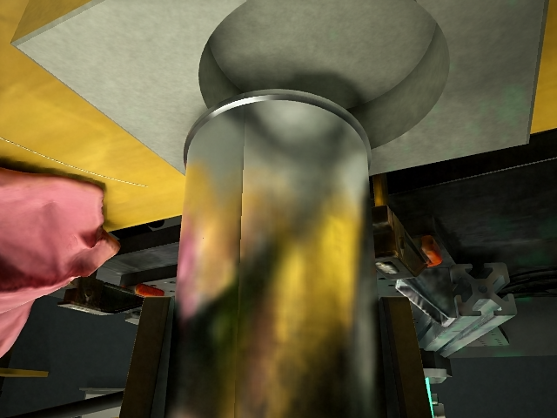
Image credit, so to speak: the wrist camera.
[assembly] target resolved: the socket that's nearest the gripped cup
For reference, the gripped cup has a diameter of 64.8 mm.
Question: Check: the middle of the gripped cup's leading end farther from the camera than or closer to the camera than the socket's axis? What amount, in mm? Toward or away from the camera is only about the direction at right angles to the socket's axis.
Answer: 29.3 mm farther
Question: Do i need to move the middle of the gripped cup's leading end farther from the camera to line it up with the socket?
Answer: no
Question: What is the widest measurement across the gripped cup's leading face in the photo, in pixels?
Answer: 186
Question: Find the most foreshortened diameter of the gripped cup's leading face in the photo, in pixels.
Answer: 126
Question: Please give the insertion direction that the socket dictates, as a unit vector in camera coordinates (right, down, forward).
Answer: [0.03, -0.90, 0.44]
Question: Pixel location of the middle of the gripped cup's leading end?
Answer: (277, 164)
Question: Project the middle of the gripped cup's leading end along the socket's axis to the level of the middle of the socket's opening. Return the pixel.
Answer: (277, 150)
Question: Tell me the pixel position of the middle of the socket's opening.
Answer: (320, 92)
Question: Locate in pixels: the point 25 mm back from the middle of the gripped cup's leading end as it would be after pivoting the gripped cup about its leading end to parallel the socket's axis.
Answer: (275, 229)
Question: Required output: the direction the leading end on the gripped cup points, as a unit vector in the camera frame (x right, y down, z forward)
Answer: [0.01, -0.82, 0.58]
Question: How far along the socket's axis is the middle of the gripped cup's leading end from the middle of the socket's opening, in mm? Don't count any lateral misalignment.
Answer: 6.1 mm
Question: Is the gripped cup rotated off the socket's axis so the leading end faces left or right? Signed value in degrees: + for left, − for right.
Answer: +1
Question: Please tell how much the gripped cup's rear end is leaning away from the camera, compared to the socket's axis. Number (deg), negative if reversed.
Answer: -9
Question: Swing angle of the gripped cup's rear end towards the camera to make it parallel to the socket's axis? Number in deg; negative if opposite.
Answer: -9
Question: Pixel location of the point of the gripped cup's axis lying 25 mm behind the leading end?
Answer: (276, 223)
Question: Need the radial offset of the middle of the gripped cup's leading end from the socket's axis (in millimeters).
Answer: 32.3
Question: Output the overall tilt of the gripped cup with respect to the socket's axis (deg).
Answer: 10
